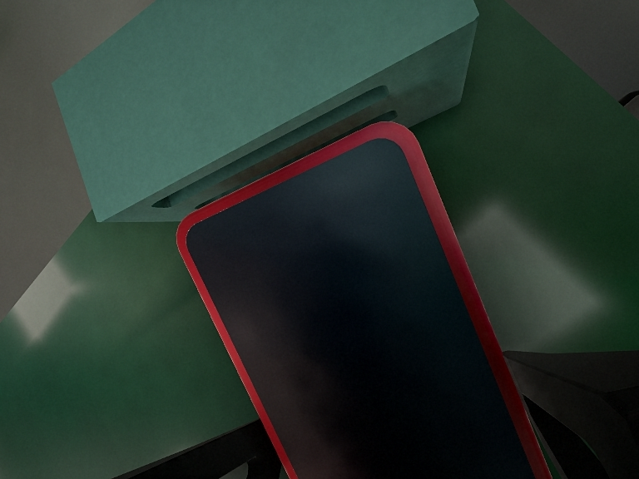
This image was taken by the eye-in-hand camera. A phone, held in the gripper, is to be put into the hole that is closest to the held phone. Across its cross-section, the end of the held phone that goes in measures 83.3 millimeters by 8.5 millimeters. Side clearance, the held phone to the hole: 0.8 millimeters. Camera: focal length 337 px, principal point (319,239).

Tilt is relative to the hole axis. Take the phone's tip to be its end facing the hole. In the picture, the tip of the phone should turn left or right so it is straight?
right
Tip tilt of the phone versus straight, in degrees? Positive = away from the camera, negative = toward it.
-9°
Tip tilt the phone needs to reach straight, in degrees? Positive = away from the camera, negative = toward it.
+9°
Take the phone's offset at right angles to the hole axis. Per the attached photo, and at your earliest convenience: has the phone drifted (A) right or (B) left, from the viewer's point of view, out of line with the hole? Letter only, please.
A
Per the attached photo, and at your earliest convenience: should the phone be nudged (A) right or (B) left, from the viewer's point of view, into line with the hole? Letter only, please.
B
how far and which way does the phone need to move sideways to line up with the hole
3 mm left
